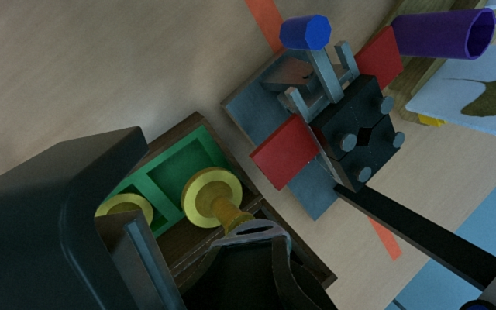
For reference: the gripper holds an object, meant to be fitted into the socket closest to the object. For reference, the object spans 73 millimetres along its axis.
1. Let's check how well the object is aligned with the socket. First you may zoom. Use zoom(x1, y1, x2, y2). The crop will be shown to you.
zoom(100, 110, 240, 250)
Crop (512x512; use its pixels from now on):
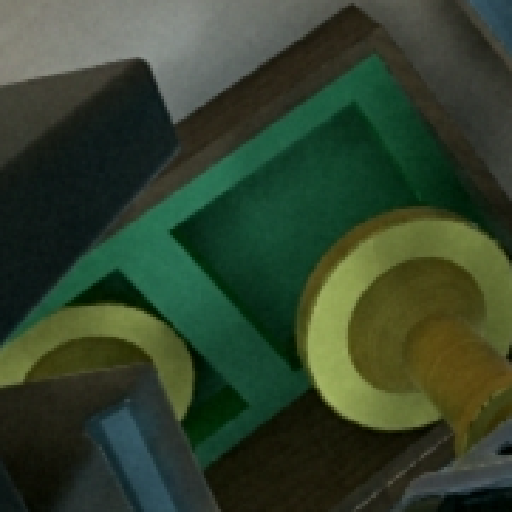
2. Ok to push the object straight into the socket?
No. Tilt the object's rear end 5° toward the bottom of the picture, pivoting on its leading end. Move the object 5.9 mm to the left. Then guide it straight in.
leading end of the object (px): (406, 313)
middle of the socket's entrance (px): (323, 241)
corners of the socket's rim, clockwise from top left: (165, 231), (355, 98), (459, 249), (294, 373)
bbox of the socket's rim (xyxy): [165, 98, 459, 373]
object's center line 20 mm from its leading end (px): (450, 361)
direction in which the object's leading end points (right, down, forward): [-0.47, -0.26, 0.84]
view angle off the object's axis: 32°
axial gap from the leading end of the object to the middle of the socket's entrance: 33.4 mm
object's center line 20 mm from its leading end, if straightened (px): (447, 371)
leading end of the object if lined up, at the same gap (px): (374, 319)
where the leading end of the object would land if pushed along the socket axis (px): (352, 237)
